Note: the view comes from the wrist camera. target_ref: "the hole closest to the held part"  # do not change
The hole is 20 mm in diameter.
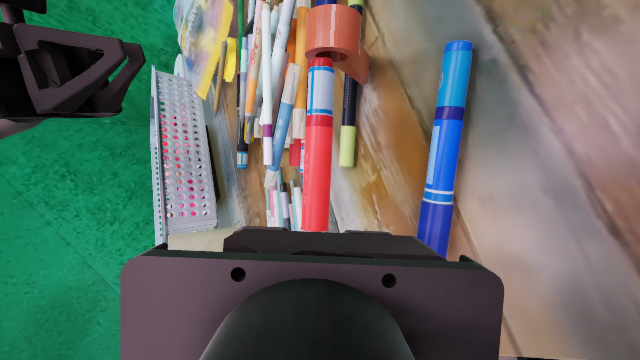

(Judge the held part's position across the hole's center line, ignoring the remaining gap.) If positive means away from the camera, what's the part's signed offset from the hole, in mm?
-5.7 mm

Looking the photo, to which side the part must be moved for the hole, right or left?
Right

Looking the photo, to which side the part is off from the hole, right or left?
Left

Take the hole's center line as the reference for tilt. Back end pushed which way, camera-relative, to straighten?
Away from the camera.
